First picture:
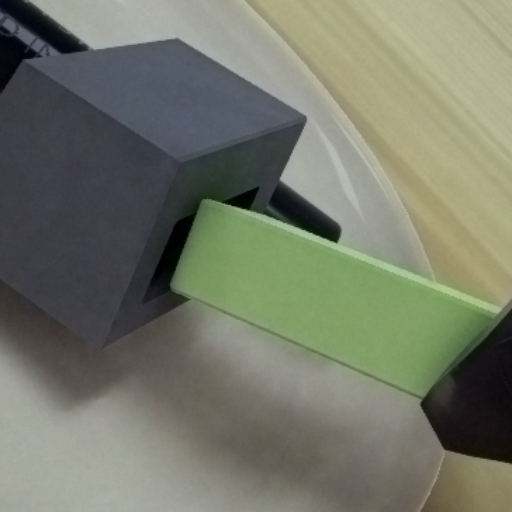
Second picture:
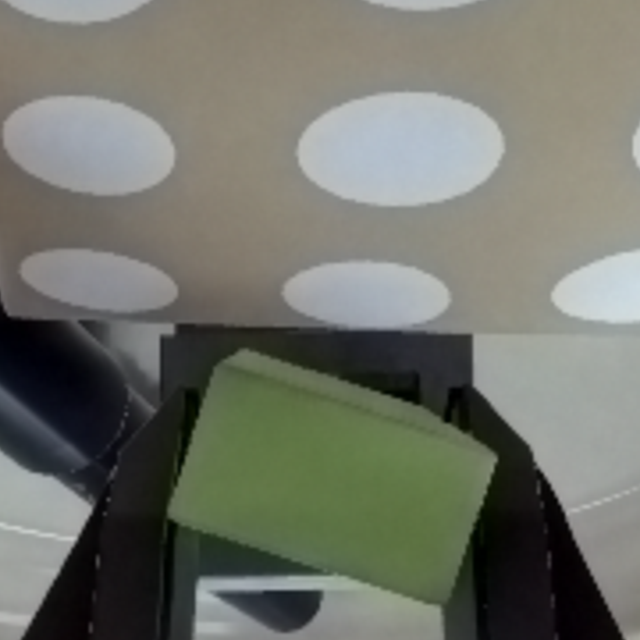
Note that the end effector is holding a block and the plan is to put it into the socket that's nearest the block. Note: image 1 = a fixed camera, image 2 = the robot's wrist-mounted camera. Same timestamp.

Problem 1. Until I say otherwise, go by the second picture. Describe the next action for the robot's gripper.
Tilt the block's rear end 12° up in the image, pivoting on its leading end. Turn it 19° counterclockwise, as seen from its rear end. Then slide it straight in.
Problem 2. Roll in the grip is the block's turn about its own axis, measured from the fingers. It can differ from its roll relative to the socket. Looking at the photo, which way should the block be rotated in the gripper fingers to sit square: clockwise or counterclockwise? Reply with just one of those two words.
counterclockwise
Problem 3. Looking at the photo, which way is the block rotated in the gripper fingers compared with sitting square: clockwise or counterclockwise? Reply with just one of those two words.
clockwise
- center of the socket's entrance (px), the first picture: [203, 243]
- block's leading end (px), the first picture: [217, 248]
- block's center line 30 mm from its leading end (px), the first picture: [417, 331]
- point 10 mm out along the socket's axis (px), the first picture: [261, 281]
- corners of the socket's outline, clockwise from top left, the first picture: [176, 221], [260, 185], [225, 261], [139, 306]
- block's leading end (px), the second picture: [317, 430]
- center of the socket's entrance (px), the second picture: [321, 430]
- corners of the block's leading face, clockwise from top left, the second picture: [241, 347], [427, 408], [392, 512], [207, 452]
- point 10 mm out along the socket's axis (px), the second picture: [321, 417]
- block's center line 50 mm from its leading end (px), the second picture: [326, 463]
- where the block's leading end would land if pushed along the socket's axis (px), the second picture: [317, 433]
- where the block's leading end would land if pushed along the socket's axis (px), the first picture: [205, 240]
